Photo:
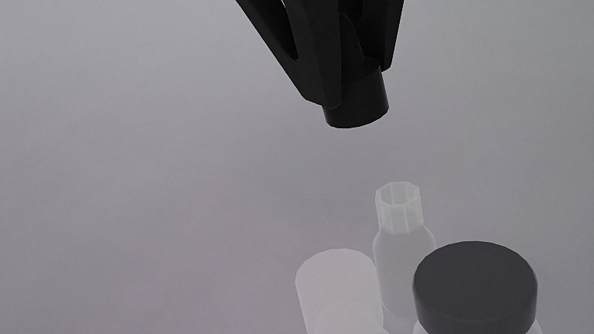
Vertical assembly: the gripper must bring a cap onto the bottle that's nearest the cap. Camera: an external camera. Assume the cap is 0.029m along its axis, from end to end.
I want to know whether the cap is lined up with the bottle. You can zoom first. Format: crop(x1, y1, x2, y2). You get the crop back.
crop(240, 10, 470, 240)
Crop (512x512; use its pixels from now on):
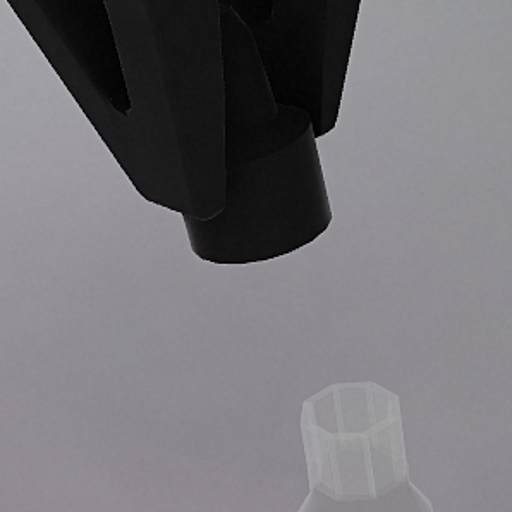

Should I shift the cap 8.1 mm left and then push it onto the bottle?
No. That move goes the wrong way. Tilt the cap's back end 5° right, pivoting on its leading end. Move the cap 8.1 mm right. Then push it straight on.
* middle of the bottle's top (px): (349, 409)
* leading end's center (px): (261, 229)
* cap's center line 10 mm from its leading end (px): (242, 158)
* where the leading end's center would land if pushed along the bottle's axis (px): (289, 415)
